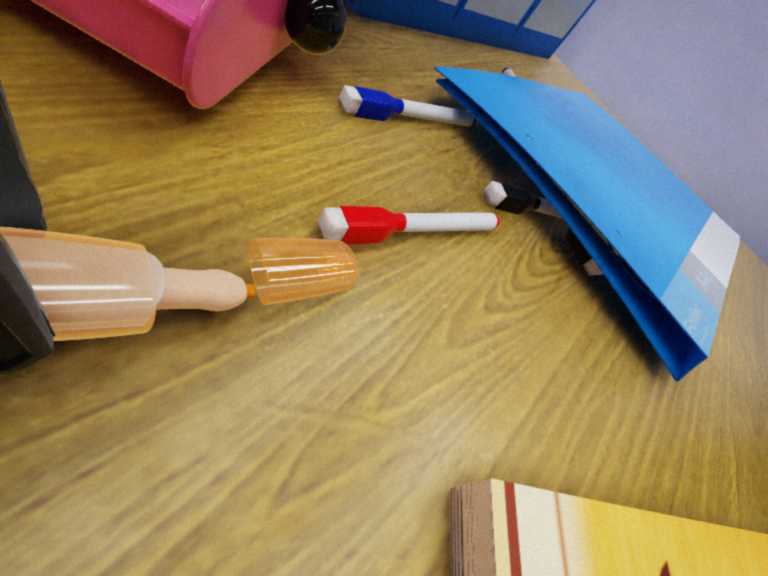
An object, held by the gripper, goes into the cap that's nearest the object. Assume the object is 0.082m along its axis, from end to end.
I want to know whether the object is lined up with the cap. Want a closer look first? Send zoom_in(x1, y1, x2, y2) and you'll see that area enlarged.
zoom_in(80, 170, 300, 390)
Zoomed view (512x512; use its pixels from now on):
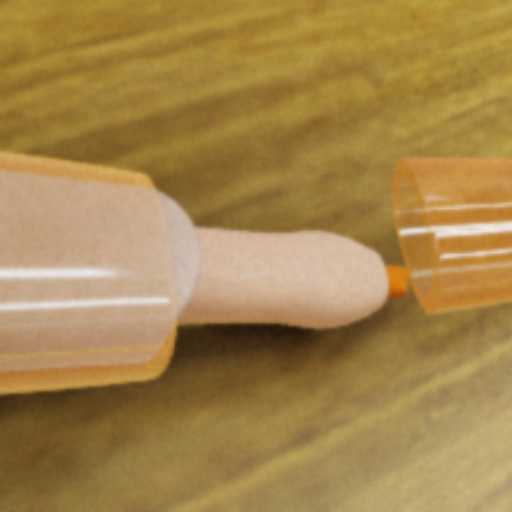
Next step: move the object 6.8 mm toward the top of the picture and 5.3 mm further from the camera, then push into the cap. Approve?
Not yet. Swing the object's tail end 7° toward the bottom of the picture and 15° further from the camera, pivoting on its leading end. Then make that move, and slide it straight in.
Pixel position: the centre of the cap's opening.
(414, 234)
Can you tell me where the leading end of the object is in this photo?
(409, 282)
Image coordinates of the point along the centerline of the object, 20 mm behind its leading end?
(266, 278)
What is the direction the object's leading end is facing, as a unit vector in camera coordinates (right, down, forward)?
[0.66, 0.03, 0.75]
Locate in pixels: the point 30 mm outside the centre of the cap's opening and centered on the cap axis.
(184, 253)
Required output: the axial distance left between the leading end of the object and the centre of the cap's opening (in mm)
3.0
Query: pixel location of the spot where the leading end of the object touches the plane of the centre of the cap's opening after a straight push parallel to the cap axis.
(430, 280)
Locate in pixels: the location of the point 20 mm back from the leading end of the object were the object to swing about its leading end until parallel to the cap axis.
(255, 298)
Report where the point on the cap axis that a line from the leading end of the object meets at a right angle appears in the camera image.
(393, 236)
